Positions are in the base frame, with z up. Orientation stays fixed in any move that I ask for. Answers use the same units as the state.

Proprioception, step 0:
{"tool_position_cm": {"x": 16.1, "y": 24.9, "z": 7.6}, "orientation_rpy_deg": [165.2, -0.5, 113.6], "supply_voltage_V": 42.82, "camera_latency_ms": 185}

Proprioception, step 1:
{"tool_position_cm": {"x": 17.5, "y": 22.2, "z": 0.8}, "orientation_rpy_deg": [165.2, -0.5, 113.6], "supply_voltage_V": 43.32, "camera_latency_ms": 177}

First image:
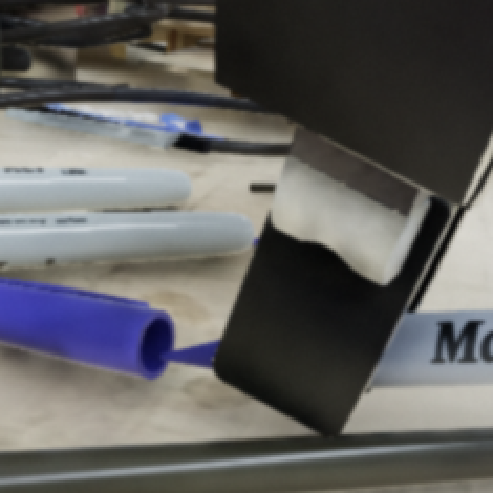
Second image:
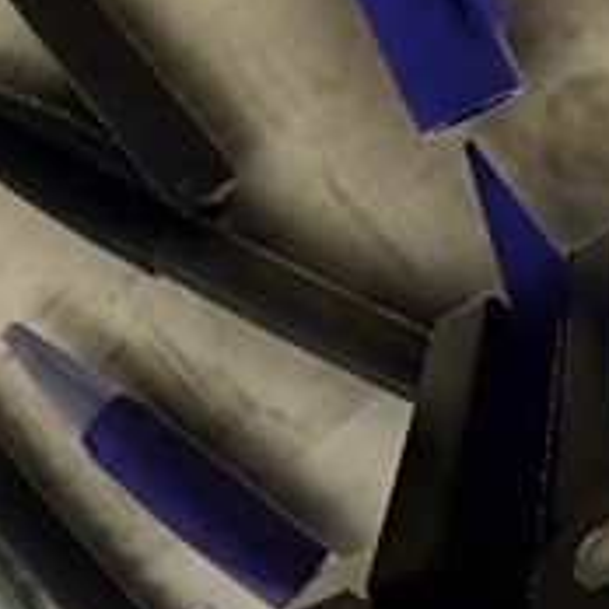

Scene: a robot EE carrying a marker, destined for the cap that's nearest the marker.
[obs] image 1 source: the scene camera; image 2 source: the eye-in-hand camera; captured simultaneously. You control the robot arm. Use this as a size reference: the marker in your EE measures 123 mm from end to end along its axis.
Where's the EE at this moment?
{"x": 17.5, "y": 22.2, "z": 0.8}
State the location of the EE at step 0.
{"x": 16.1, "y": 24.9, "z": 7.6}
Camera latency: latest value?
177 ms
